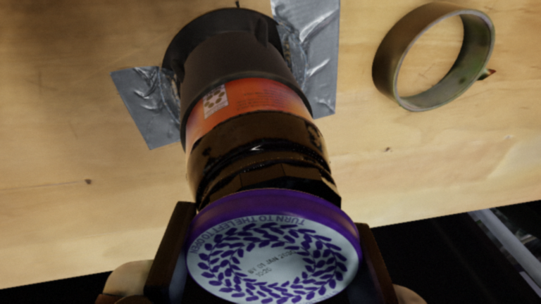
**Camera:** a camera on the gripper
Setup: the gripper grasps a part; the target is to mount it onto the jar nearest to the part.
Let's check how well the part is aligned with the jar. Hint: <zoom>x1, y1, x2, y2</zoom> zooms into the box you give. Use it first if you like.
<zoom>160, 34, 430, 304</zoom>
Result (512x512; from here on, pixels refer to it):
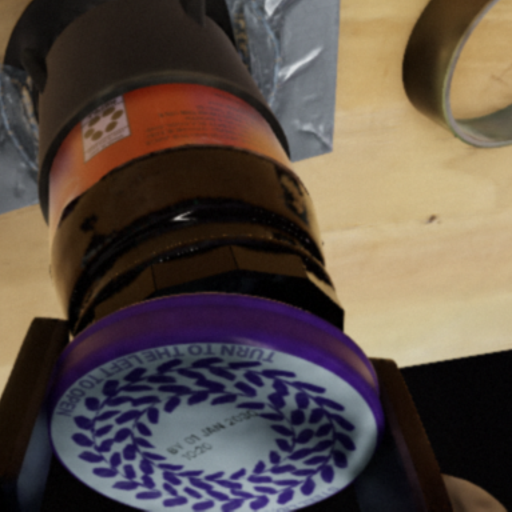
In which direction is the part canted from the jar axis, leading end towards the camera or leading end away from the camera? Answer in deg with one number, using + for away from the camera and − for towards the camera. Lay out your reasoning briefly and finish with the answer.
Leading end at (213, 404)
10 mm back along its center line: (212, 450)
If it were straight, that would be at (225, 450)
The difference has a component of 1.9 px towards the camera
At about 2.43 px/mm, that's 1.9 / 2.43 = 0.8 mm
Its tail end leans asin(0.8 / 10) = 5° that way, so its leading end points away from the camera
So: +5
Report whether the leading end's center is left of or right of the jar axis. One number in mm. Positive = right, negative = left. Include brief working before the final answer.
Leading end at (213, 404), jar at (217, 367)
Gap along the axis ≈ 8.7 mm
Pushed straight on, it lands at (205, 369)
Its miss has a component of 12.6 px left
Scale that way ≈ 4.58 px/mm
Offset = 12.6 / 4.58 = 2.8 mm
So: -2.8
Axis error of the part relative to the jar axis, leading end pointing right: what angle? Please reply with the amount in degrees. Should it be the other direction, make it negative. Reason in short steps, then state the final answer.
Leading end at (213, 404)
10 mm back along its center line: (212, 450)
If it were straight, that would be at (225, 450)
The difference has a component of 11.7 px left
At about 5.23 px/mm, that's 11.7 / 5.23 = 2.2 mm
Its tail end leans asin(2.2 / 10) = 13° that way, so its leading end points right
So: +13
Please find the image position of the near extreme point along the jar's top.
(195, 277)
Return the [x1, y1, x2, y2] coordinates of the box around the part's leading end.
[51, 290, 377, 483]
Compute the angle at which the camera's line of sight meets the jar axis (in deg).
57
